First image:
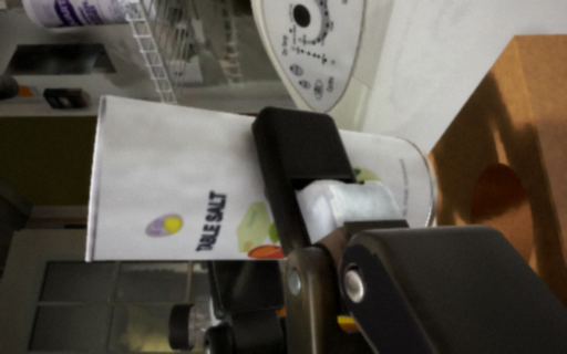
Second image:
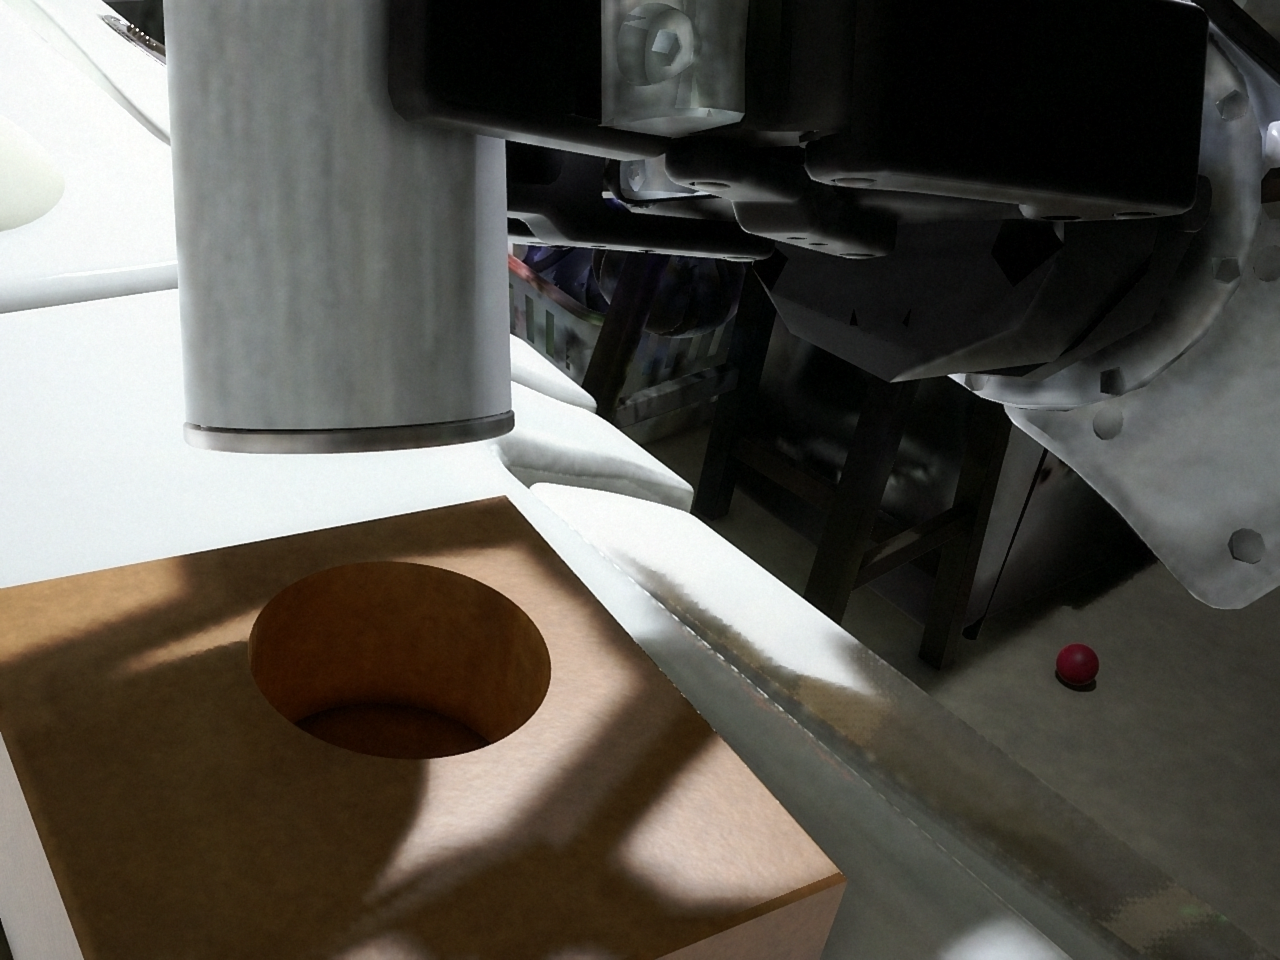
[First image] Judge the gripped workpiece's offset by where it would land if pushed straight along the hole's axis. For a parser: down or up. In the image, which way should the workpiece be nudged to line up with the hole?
down
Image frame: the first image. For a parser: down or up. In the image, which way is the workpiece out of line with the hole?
up
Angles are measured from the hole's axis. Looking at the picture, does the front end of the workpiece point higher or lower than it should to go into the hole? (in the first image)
lower
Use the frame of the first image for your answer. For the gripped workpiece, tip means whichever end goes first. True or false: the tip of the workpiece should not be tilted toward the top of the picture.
False
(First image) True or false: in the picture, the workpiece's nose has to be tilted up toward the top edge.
True
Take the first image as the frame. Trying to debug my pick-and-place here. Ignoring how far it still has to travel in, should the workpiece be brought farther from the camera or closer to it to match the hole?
Farther
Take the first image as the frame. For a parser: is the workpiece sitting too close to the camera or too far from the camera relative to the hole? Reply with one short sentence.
It is too close to the camera.
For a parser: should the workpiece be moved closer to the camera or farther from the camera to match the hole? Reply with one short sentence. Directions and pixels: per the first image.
It should be moved farther from the camera.
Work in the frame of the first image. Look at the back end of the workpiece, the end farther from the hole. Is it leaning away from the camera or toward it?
Toward it
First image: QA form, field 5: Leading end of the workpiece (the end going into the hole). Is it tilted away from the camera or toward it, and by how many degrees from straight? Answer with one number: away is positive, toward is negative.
26°
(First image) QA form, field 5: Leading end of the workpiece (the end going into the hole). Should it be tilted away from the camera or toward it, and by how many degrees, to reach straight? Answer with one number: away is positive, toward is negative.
-26°
